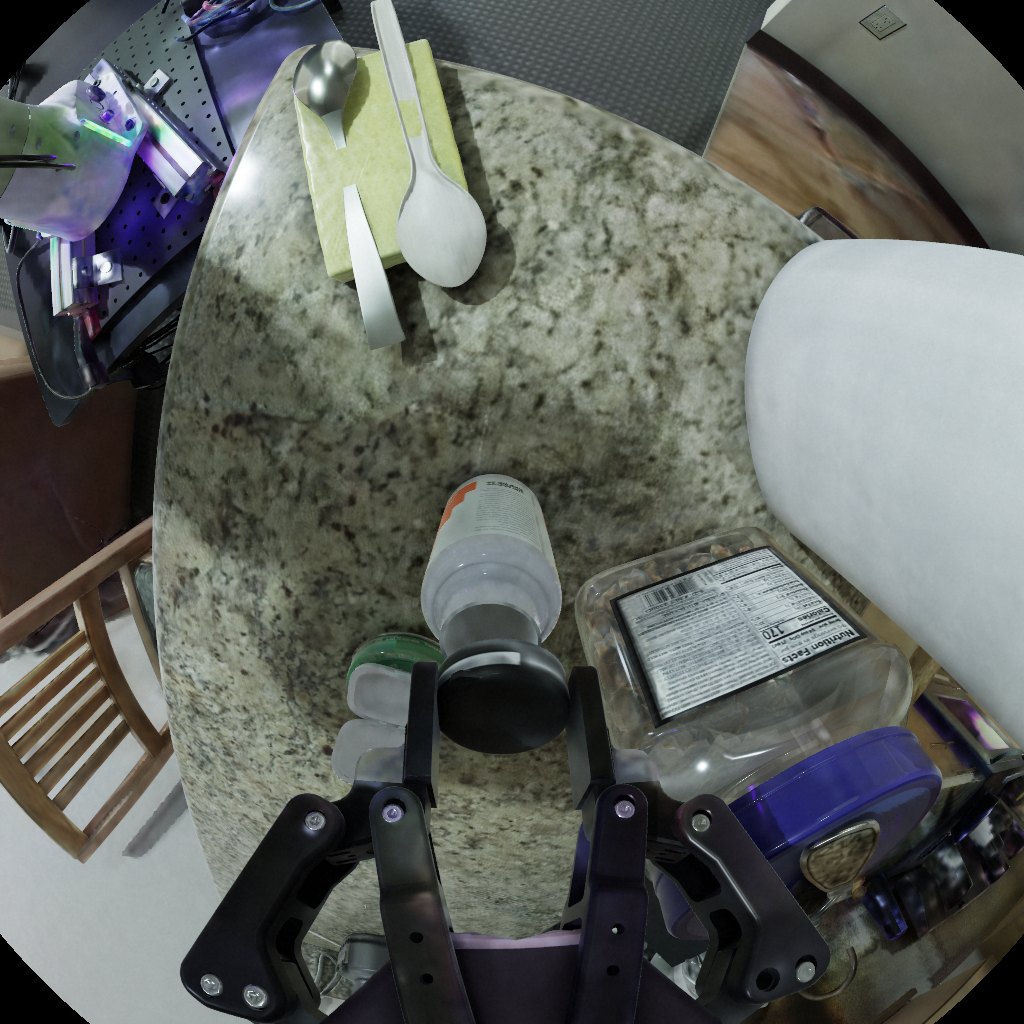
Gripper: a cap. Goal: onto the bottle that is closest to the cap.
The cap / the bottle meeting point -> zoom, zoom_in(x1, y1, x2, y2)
zoom_in(420, 570, 610, 760)
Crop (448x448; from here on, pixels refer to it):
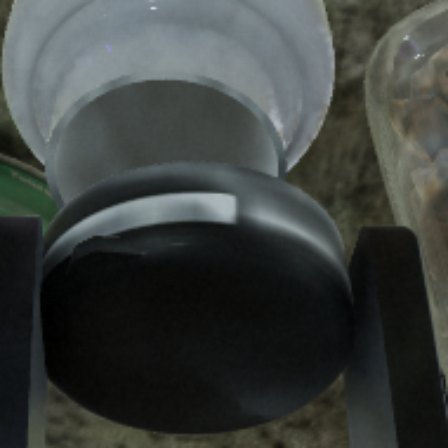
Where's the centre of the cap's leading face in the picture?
[191, 269]
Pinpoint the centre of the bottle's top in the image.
[165, 173]
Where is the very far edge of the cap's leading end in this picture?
[190, 358]
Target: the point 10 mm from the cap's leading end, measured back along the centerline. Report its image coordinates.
[192, 327]
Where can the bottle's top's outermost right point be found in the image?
[287, 172]
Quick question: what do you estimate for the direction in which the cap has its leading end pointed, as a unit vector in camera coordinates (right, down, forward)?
[-0.03, -0.45, 0.89]
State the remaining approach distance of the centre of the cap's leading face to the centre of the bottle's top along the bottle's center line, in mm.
6.9 mm
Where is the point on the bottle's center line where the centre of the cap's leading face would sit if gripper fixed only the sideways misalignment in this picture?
[164, 205]
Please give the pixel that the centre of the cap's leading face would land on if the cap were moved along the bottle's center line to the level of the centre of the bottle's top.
[191, 235]
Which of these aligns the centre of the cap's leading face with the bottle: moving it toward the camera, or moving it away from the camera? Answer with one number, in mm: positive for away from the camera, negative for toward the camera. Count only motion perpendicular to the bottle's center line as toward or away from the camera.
-10.8
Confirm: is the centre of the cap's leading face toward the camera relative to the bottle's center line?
No
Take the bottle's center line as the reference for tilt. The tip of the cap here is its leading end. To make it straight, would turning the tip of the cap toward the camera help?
No
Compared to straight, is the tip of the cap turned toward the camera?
Yes
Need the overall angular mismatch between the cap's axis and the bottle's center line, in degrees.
6.3 degrees
